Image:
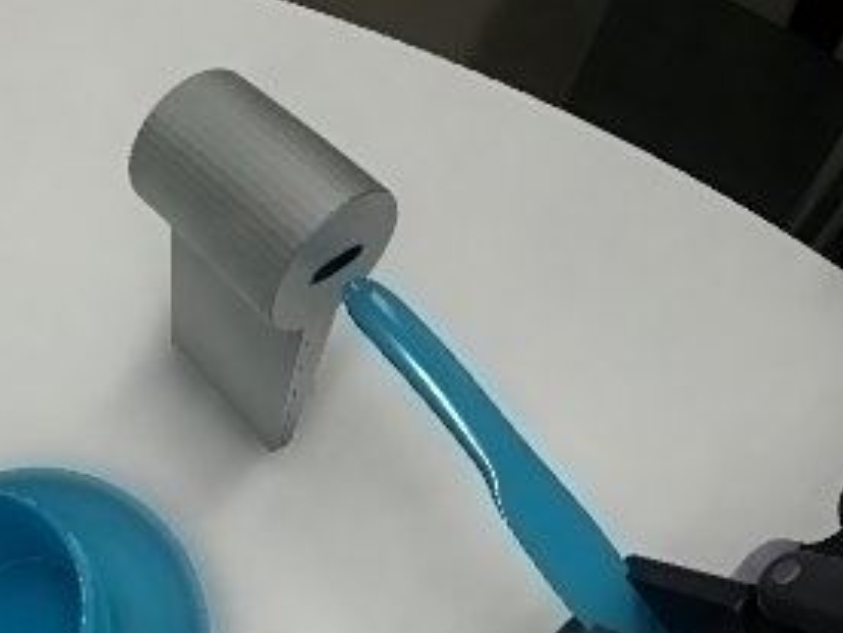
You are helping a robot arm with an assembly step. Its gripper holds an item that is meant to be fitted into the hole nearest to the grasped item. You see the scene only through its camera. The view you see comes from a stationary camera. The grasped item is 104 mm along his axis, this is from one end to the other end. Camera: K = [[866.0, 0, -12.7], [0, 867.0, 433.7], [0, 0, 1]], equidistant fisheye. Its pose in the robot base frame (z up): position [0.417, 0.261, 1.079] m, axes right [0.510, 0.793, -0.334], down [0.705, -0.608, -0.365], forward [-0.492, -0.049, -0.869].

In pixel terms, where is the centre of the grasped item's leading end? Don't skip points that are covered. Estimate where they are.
(349, 281)

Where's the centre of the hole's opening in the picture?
(337, 263)

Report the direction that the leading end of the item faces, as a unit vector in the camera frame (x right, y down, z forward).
[-0.53, -0.75, 0.40]

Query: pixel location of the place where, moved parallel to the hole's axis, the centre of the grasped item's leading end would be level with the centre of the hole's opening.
(336, 269)

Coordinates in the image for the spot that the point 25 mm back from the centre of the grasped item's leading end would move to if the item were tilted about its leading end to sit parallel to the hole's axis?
(438, 367)

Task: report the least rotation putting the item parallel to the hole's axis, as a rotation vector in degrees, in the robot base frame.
[0, -6, 1]

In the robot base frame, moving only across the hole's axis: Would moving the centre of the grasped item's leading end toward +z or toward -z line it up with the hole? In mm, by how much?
1.8 mm +z

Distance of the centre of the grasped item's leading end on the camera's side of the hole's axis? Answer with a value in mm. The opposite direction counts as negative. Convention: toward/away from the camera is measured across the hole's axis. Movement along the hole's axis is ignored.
-1.6

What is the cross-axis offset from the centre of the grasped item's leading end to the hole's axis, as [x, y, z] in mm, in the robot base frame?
[0.0, 0.2, 1.8]

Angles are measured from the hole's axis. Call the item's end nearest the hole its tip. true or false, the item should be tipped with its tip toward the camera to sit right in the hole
false

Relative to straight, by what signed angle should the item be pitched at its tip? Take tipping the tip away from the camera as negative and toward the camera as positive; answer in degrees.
-4.7°
